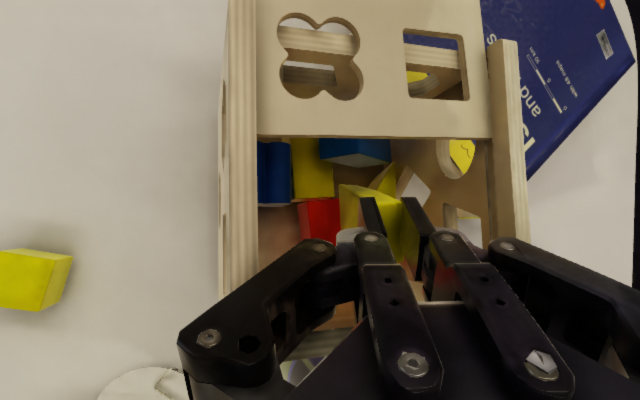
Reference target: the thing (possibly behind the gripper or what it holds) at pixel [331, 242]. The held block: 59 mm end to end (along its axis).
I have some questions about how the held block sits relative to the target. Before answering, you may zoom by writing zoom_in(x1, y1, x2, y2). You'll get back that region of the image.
zoom_in(230, 80, 510, 360)
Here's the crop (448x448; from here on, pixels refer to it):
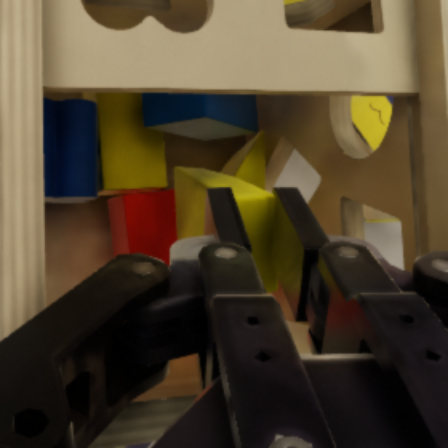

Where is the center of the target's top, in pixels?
(163, 259)

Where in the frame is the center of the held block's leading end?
(191, 201)

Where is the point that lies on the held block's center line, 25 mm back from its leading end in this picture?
(214, 217)

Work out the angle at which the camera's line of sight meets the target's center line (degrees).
19

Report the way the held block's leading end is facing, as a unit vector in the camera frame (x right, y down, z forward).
[-0.24, -0.20, 0.95]

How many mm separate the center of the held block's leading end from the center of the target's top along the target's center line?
27.3 mm

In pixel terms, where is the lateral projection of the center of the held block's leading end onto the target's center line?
(186, 261)

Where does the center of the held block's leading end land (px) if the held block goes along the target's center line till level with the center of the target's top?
(167, 206)

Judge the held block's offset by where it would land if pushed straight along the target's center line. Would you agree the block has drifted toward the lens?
No

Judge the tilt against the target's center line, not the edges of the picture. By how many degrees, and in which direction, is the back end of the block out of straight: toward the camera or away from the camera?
4°, toward the camera

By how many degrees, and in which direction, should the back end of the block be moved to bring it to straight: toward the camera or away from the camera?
4°, away from the camera
